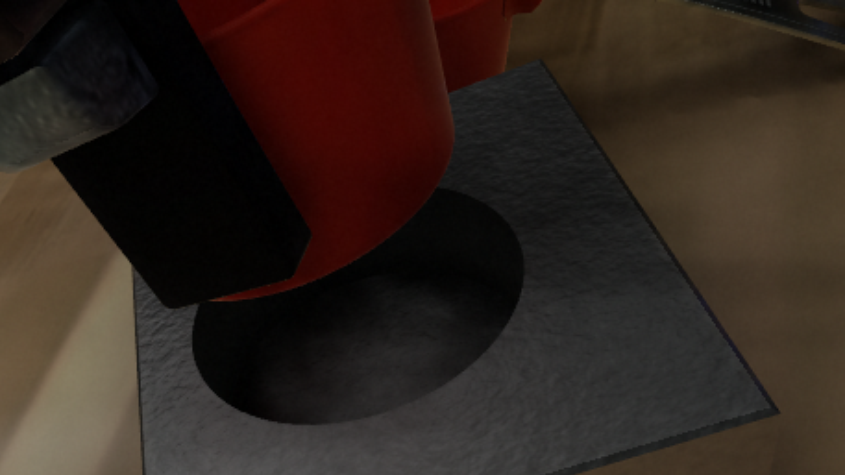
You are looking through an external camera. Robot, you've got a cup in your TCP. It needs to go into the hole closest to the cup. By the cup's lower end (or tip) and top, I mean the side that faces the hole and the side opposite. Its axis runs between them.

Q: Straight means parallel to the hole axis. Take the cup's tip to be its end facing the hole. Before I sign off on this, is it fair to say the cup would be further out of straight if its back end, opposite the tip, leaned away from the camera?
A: Yes
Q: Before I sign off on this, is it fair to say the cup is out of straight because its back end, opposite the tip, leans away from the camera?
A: Yes
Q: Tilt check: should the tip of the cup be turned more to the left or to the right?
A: left
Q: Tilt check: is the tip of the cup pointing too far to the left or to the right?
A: right
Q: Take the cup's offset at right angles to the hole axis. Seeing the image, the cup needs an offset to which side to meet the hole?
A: The right
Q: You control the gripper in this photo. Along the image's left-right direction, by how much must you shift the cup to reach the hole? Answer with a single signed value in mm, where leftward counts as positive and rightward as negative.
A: -3.4 mm
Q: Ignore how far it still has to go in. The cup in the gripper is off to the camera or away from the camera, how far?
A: Away from the camera, 10.6 mm.
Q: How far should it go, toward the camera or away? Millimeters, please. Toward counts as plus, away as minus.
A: +10.6 mm
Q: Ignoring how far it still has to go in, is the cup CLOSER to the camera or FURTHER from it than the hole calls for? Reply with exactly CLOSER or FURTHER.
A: FURTHER
